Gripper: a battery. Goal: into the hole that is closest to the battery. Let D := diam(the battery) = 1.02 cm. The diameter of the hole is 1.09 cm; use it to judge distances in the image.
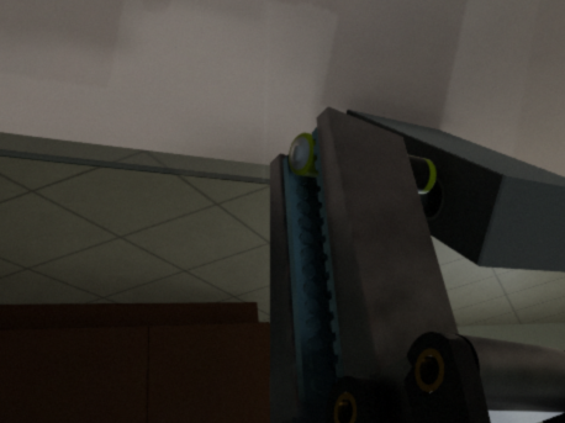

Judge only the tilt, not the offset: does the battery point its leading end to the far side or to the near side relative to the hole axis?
Far side
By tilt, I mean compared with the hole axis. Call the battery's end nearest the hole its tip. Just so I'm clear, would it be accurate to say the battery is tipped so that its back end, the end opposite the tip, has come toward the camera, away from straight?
Yes
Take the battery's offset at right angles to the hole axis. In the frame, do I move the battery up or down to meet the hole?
down
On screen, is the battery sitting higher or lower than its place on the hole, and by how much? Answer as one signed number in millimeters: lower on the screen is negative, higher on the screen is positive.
+6.0 mm
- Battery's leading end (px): (424, 176)
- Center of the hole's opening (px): (430, 198)
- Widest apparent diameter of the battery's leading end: 35 px
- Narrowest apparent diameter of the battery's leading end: 25 px
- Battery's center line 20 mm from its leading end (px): (372, 167)
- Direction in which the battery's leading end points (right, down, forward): [0.69, 0.13, 0.72]
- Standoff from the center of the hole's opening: 3.3 mm
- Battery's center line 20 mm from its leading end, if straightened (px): (364, 166)
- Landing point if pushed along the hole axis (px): (433, 178)
